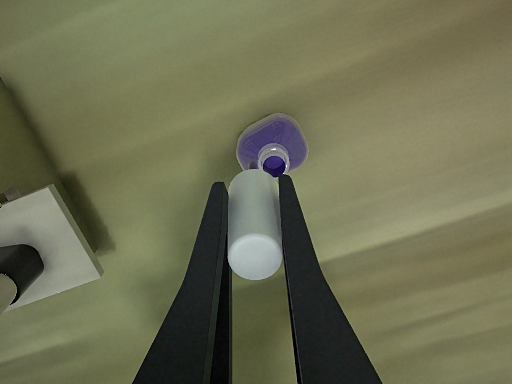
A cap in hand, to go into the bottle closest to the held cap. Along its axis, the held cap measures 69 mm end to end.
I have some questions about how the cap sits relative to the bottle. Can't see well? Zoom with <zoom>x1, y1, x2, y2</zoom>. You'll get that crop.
<zoom>220, 120, 330, 230</zoom>
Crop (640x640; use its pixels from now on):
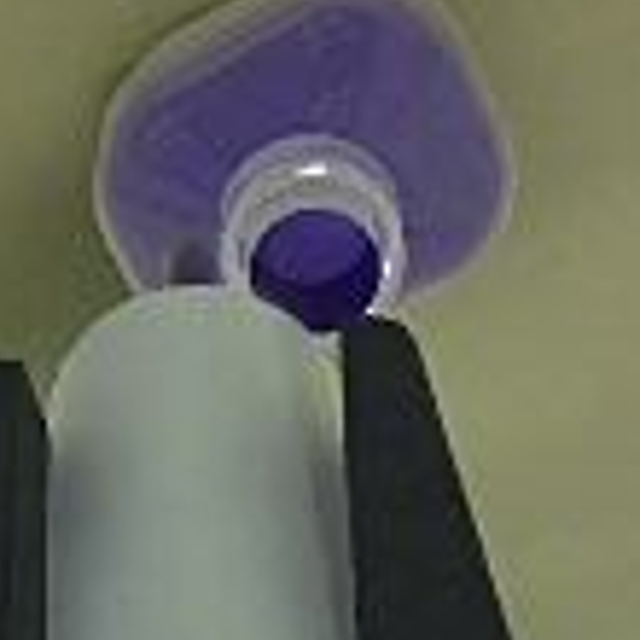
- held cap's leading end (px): (193, 253)
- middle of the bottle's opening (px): (315, 272)
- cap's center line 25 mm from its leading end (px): (196, 402)
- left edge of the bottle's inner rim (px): (251, 276)
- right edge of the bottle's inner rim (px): (380, 269)
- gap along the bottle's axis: 3 mm
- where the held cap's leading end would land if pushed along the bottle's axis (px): (194, 243)
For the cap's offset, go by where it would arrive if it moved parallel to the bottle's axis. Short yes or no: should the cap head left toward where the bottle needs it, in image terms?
No
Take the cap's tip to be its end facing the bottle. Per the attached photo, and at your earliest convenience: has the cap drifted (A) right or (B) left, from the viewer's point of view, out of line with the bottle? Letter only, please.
B
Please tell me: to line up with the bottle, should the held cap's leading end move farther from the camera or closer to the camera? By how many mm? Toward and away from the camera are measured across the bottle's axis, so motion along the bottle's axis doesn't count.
3 mm farther
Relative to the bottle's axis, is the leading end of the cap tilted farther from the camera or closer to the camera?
closer
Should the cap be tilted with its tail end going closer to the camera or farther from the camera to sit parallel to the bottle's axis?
closer
